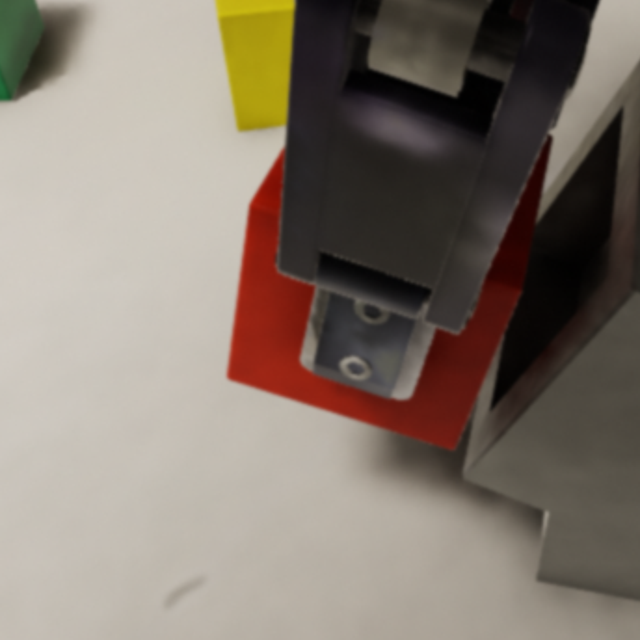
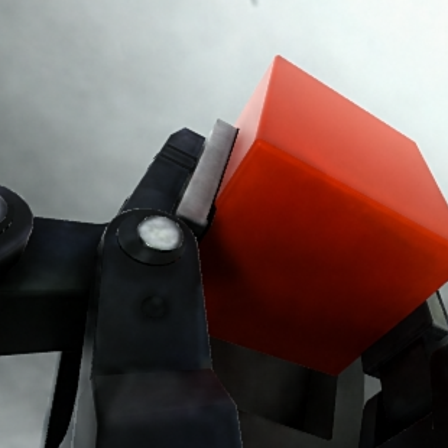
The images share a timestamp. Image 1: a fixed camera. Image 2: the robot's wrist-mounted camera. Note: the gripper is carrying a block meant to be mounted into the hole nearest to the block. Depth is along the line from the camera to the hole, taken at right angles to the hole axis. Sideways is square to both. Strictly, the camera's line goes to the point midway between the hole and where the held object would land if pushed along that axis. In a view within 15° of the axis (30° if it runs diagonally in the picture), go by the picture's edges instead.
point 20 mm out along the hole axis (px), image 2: (301, 281)
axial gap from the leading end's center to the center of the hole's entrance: 7.4 mm
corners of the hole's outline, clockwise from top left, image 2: (217, 213), (346, 276), (331, 441), (137, 375)
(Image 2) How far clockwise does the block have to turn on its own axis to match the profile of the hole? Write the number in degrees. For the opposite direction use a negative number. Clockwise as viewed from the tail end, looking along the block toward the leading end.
5
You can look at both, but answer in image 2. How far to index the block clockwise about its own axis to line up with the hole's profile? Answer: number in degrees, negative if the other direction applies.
5
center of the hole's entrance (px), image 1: (556, 257)
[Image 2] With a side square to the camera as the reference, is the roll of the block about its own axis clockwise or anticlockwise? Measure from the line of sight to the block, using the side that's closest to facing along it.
anticlockwise
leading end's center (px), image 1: (505, 290)
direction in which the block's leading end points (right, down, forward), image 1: [0.95, 0.31, 0.02]
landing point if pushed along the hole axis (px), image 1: (537, 304)
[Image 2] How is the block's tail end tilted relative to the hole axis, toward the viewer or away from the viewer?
away
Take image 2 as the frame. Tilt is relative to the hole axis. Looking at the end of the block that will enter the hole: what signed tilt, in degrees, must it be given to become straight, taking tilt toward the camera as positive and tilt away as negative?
-10°
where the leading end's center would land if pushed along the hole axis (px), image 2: (249, 282)
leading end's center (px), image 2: (260, 270)
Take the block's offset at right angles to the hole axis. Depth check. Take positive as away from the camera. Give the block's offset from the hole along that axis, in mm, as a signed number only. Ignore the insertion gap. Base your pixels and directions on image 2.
+3.1
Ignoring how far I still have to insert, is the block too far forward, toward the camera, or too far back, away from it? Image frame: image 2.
It's too far back.
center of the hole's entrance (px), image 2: (267, 314)
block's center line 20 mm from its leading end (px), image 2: (296, 224)
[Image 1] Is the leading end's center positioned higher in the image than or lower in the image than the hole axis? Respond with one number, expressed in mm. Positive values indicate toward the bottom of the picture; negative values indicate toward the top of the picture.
10.6
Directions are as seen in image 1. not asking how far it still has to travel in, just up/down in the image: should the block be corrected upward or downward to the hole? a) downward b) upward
b
